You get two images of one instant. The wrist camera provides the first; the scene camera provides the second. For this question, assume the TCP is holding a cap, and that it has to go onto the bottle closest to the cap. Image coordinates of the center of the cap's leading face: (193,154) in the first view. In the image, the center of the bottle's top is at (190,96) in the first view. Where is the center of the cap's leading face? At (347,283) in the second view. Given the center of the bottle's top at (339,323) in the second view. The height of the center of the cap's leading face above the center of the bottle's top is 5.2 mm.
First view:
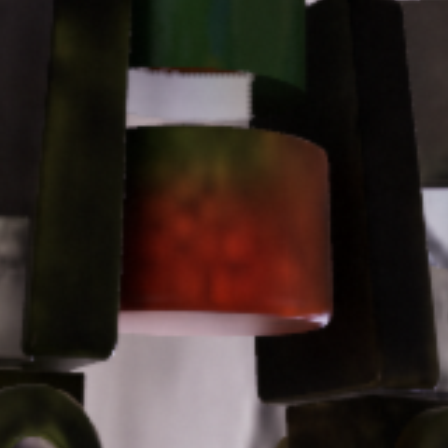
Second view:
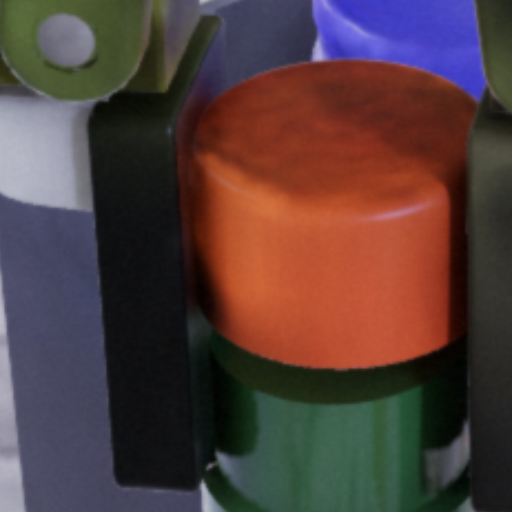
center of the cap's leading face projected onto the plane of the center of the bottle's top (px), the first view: (195,100)
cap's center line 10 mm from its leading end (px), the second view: (343,183)
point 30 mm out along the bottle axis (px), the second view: (326,26)
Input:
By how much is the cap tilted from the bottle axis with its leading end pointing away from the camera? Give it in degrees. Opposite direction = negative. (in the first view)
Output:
2
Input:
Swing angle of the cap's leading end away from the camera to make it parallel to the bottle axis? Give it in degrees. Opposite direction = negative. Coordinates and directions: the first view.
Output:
-2
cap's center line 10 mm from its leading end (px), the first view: (192,263)
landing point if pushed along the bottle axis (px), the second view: (349,333)
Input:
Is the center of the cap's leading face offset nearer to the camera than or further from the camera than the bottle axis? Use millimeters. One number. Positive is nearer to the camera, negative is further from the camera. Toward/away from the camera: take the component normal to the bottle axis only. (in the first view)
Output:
-1.6
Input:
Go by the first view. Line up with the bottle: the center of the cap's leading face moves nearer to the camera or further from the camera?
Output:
nearer
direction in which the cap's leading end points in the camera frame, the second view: [0.01, 0.87, 0.48]
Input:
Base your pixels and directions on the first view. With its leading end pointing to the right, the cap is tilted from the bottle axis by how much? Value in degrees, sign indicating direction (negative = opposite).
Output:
-1
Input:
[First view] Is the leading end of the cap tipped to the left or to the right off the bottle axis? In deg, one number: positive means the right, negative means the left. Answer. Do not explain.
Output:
-1
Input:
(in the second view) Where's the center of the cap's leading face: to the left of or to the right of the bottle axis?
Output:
right
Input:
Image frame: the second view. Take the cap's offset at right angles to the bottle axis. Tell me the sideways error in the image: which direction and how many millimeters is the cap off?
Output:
Right, 0.8 mm
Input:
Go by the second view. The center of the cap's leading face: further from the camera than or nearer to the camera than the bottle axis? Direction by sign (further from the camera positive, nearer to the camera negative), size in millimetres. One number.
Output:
-1.5
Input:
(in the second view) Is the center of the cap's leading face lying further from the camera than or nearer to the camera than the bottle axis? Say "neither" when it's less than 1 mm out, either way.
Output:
nearer
